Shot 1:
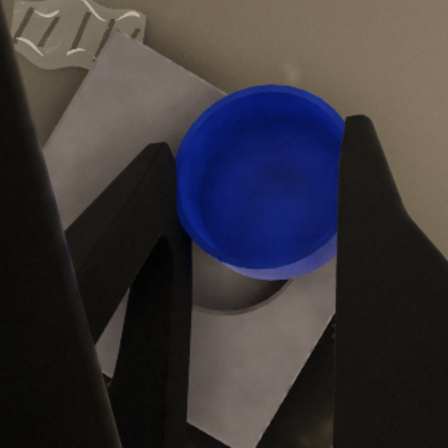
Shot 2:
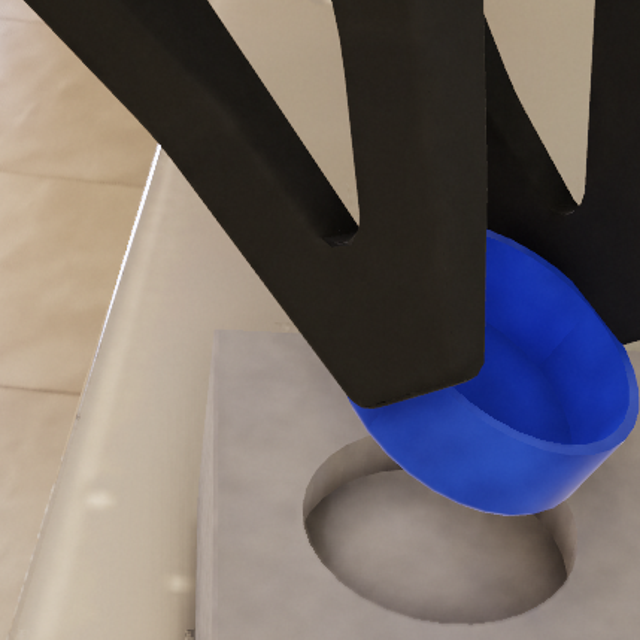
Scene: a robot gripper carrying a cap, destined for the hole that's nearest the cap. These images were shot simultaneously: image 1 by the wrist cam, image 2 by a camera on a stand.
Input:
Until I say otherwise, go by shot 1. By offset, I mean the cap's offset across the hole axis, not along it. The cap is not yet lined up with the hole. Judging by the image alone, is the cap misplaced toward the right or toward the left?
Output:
Toward the right
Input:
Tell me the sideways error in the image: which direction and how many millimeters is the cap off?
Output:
Right, 9 mm
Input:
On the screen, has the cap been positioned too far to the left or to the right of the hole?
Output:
It has been positioned too far to the right.
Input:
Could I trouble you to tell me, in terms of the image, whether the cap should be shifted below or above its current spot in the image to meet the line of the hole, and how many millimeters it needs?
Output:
Below, 8 mm
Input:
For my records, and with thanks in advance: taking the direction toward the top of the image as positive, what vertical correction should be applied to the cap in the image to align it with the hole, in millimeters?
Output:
-8 mm
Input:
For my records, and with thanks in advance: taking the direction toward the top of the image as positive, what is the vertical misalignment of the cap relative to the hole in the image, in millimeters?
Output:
+8 mm
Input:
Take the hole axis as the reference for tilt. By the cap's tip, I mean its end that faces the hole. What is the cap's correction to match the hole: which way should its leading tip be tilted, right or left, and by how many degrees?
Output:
Left, 15 degrees
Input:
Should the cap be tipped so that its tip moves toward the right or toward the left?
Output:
Its tip should move toward the left.
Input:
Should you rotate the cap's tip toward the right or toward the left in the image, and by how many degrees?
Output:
Toward the left, 15°
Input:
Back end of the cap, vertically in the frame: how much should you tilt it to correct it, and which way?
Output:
17°, down
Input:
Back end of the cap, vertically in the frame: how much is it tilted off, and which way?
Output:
17°, up
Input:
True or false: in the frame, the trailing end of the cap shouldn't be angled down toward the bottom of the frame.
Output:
False
